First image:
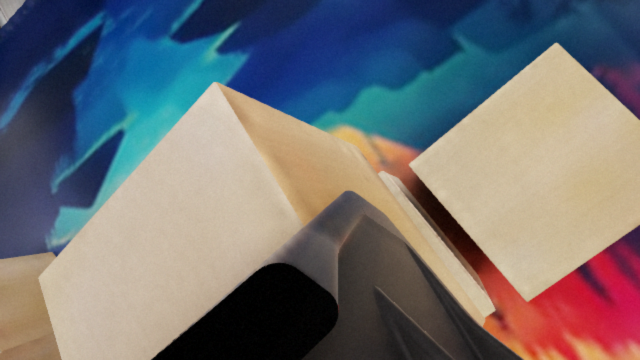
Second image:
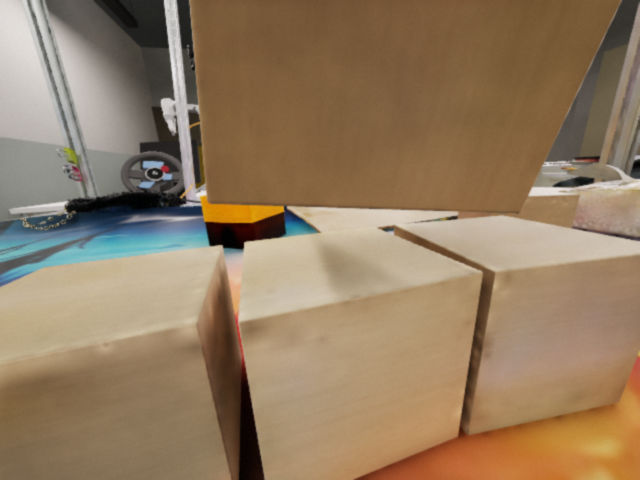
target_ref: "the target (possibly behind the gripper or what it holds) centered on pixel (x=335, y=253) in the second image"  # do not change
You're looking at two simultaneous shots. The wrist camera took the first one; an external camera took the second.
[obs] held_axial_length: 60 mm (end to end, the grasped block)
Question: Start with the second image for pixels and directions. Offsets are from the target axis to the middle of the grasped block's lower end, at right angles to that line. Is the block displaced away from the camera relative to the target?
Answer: No

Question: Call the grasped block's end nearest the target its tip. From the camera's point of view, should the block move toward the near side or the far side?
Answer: Toward the far side.

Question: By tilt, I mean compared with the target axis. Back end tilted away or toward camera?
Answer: toward

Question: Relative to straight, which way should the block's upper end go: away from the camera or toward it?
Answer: Its upper end should go away from the camera.

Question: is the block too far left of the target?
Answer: no

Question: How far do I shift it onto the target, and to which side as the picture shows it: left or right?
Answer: 2.2 mm to the left

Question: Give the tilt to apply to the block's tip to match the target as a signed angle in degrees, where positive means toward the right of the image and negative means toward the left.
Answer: +10°

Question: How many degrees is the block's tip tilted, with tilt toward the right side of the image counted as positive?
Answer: -10°
